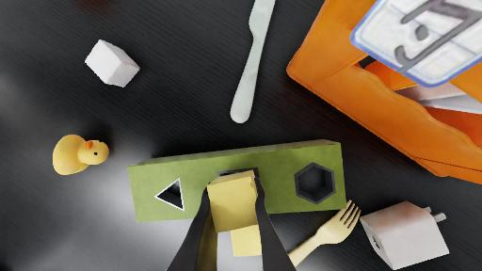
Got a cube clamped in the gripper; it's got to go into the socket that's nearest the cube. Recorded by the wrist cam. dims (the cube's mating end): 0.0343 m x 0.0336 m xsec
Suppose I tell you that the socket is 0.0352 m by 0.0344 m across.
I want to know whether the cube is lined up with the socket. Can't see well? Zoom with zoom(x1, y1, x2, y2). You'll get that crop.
zoom(190, 130, 290, 230)
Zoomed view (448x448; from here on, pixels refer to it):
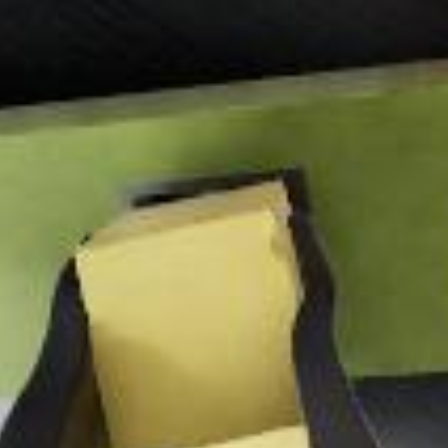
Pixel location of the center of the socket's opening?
[224, 268]
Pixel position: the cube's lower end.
[222, 275]
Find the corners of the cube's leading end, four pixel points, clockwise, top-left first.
[125, 211], [286, 177], [323, 343], [158, 374]
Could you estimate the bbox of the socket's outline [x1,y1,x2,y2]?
[132, 180, 318, 353]
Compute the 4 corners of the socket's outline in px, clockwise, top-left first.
[132, 196], [298, 180], [318, 341], [153, 353]
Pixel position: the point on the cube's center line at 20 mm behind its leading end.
[210, 306]
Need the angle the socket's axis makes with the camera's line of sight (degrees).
24
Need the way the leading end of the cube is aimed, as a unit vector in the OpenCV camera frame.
[0.10, 0.08, 0.99]
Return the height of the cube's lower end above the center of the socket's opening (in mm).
4
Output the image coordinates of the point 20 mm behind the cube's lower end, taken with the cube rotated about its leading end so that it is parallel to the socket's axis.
[210, 324]
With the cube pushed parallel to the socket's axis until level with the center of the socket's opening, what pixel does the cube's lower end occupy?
[224, 267]
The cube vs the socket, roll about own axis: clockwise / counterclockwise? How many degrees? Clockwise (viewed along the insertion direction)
6° counterclockwise
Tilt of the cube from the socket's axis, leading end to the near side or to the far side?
Far side
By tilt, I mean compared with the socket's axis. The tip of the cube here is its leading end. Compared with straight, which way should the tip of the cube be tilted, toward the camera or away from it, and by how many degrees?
Toward the camera, 8°
